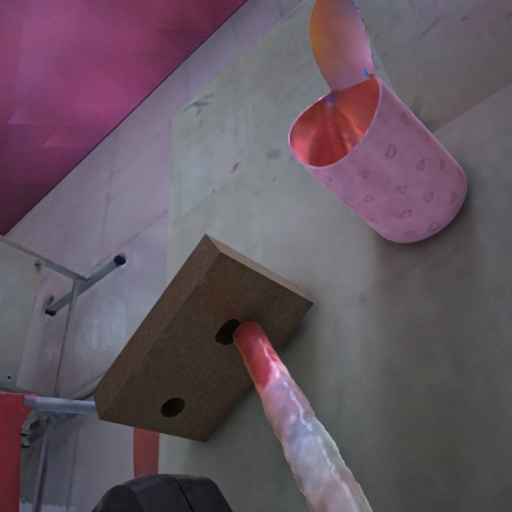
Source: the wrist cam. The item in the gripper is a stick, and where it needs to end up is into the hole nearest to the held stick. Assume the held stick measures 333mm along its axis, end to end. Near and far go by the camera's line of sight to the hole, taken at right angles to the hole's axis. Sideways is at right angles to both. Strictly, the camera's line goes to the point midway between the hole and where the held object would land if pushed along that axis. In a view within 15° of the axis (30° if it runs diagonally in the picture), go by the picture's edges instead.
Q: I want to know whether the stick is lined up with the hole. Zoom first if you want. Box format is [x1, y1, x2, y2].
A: [170, 290, 310, 430]
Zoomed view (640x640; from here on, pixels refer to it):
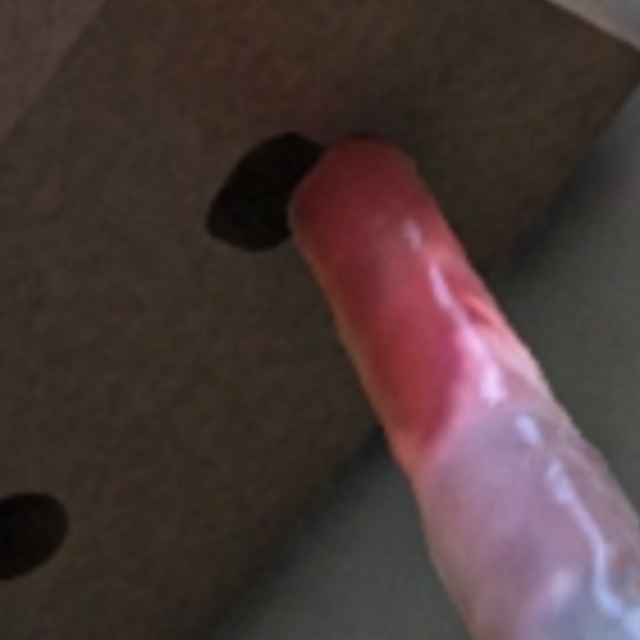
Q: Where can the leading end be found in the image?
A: [351, 193]
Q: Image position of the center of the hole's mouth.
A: [271, 193]
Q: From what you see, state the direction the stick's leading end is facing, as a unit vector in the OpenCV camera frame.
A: [-0.27, -0.35, 0.90]
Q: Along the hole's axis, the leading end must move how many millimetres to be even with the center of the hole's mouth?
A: 3.6 mm
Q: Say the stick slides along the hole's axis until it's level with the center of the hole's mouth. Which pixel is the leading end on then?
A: [341, 178]
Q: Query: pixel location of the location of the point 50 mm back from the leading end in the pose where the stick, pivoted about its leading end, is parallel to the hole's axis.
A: [516, 422]
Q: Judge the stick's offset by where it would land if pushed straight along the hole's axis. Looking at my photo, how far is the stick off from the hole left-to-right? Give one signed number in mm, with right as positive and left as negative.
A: +9.4 mm
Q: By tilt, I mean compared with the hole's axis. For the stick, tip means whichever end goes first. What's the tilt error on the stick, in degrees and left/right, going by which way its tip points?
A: 4° right
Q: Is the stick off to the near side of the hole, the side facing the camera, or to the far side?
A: far
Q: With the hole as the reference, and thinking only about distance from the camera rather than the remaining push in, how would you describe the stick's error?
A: Further from the camera than the target
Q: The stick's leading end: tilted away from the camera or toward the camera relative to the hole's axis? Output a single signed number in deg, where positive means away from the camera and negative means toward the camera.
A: 12
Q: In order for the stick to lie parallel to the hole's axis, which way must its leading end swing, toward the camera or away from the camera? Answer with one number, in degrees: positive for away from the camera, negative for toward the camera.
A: -12
